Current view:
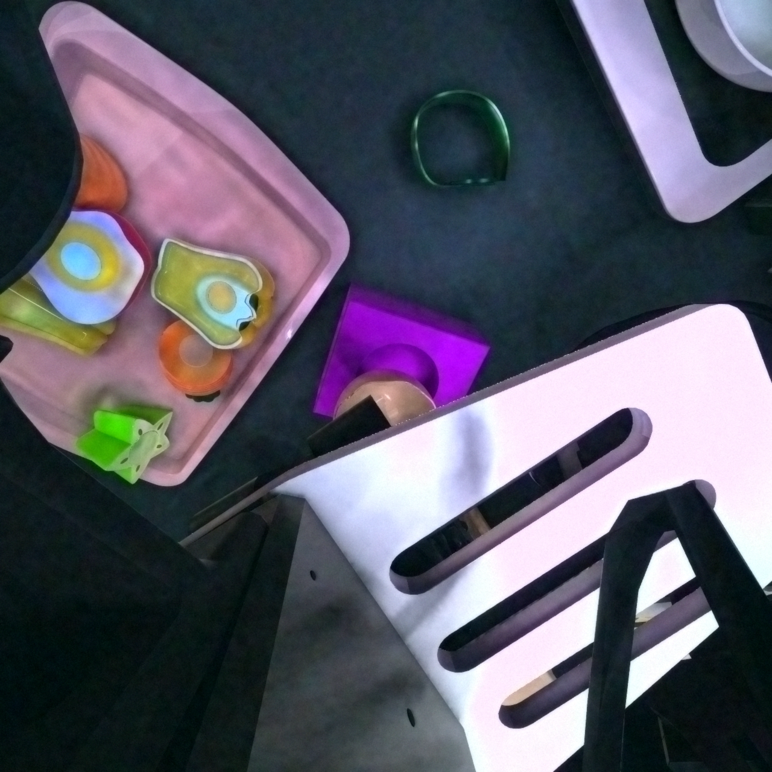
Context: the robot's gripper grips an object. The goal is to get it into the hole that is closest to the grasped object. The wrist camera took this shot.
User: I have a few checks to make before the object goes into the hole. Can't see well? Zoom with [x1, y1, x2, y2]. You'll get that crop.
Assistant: [260, 280, 450, 470]
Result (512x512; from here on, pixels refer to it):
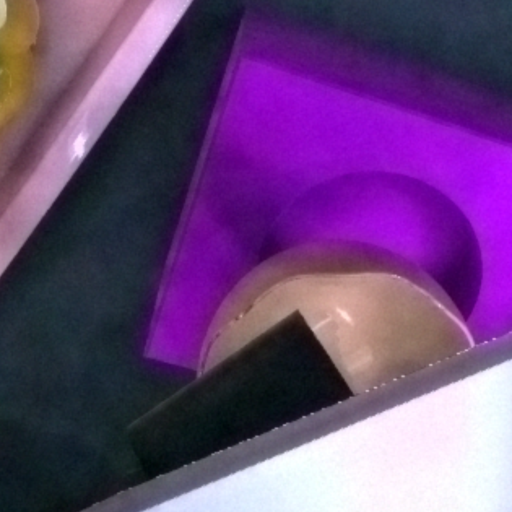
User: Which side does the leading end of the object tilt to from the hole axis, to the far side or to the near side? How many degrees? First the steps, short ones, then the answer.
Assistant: Leading end at (327, 307)
10 mm back along its center line: (331, 335)
If it were straight, that would be at (330, 334)
The difference has a component of 1.1 px to the far side
At about 5.02 px/mm, that's 1.1 / 5.02 = 0.2 mm
Its back end leans asin(0.2 / 10) = 1° that way, so its leading end points to the near side
Answer: Near side, 1°
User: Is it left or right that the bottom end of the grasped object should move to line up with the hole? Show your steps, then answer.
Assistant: Leading end at (327, 307), hole at (369, 277)
Gap along the axis ≈ 16.5 mm
Pushed straight in, it lands at (324, 267)
Its miss has a component of 43.8 px left
Scale that way ≈ 5.08 px/mm
Offset = 43.8 / 5.08 = 8.6 mm
Answer: Right
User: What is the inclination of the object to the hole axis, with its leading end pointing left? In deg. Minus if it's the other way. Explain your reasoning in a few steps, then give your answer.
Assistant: Leading end at (327, 307)
10 mm back along its center line: (331, 335)
If it were straight, that would be at (330, 334)
The difference has a component of 1.5 px right
At about 5.79 px/mm, that's 1.5 / 5.79 = 0.3 mm
Its back end leans asin(0.3 / 10) = 2° that way, so its leading end points left
Answer: 2
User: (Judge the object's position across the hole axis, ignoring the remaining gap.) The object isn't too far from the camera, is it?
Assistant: No, it isn't.
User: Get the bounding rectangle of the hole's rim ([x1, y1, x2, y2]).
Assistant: [256, 171, 481, 374]
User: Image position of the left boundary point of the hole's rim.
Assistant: (257, 292)
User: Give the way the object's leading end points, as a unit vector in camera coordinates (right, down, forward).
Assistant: [-0.08, -0.47, 0.88]
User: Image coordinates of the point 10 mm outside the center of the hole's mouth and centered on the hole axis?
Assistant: (373, 301)
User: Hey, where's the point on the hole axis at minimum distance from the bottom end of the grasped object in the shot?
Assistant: (376, 318)
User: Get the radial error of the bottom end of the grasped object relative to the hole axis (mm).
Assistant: 9.3 mm
